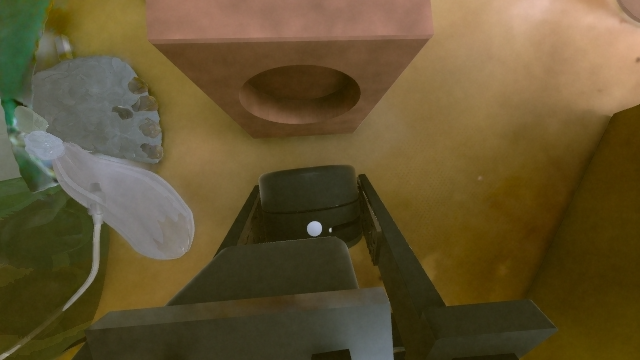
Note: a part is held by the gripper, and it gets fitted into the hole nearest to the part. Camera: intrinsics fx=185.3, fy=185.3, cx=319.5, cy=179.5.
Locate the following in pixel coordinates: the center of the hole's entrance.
(301, 103)
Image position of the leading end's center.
(307, 169)
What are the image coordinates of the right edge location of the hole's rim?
(358, 100)
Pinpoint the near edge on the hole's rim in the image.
(298, 64)
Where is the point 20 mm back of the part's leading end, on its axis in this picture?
(311, 202)
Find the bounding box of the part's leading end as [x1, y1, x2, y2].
[259, 163, 353, 174]
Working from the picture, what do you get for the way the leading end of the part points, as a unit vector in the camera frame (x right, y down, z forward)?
[-0.11, -0.99, -0.03]
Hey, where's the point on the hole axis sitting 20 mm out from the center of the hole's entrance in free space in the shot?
(304, 144)
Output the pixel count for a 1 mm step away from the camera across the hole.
1.0
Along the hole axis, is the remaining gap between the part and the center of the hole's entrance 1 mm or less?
No
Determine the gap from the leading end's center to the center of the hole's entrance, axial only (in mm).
30.0
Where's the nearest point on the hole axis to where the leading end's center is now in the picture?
(306, 164)
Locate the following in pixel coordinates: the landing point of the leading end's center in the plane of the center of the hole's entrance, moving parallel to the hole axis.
(303, 119)
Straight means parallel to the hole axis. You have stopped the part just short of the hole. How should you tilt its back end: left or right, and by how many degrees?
Left, 2°
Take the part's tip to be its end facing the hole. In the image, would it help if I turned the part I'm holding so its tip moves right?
Yes
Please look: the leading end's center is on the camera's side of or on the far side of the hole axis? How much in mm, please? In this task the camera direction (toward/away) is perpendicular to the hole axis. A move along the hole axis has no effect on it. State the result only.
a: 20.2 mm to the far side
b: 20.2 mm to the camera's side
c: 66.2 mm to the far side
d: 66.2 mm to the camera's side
a
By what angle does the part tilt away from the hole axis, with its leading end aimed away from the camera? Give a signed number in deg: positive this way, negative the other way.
-4
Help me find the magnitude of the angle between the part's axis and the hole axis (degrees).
5
